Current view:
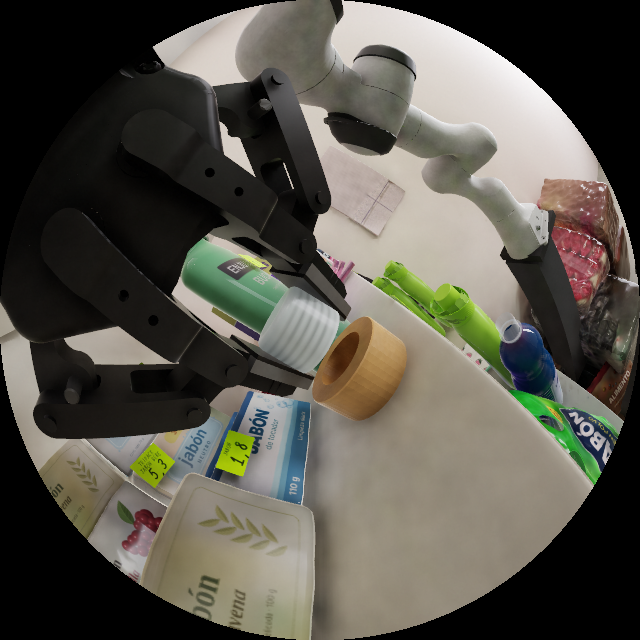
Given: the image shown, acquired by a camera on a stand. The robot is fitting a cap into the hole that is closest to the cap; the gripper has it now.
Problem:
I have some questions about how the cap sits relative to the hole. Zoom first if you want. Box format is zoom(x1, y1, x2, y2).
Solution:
zoom(220, 290, 440, 510)
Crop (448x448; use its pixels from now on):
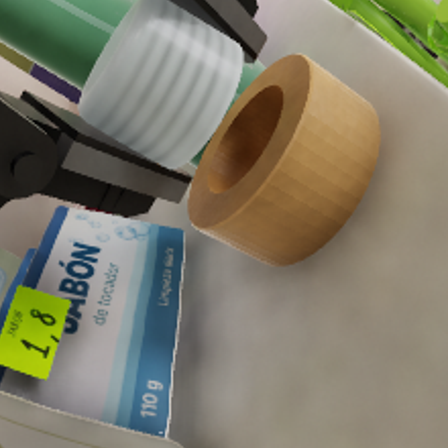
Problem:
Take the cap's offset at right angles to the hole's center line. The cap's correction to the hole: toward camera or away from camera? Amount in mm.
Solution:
Away from camera, 13.7 mm.
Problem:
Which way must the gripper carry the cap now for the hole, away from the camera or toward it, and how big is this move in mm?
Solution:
Away from the camera, 13.7 mm.
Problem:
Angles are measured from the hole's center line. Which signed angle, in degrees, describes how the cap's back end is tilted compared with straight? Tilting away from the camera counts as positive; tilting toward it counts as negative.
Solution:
-6°
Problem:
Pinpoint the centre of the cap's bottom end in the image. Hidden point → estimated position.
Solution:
(200, 104)
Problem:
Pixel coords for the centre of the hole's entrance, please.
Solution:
(243, 137)
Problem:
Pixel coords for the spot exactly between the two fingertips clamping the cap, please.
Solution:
(181, 97)
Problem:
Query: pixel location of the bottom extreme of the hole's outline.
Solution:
(209, 190)
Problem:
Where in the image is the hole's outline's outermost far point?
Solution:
(228, 127)
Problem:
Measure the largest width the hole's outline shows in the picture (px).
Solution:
125 px
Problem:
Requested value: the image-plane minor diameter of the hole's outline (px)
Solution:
42 px
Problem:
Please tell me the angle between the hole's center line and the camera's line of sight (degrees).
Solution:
70°
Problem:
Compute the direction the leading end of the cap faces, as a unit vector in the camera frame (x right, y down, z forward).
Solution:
[0.82, 0.50, 0.28]
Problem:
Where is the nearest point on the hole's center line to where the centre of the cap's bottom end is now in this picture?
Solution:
(187, 102)
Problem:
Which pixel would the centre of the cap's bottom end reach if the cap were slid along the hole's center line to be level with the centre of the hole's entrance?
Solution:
(263, 144)
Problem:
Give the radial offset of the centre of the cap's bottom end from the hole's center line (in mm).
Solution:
13.8 mm
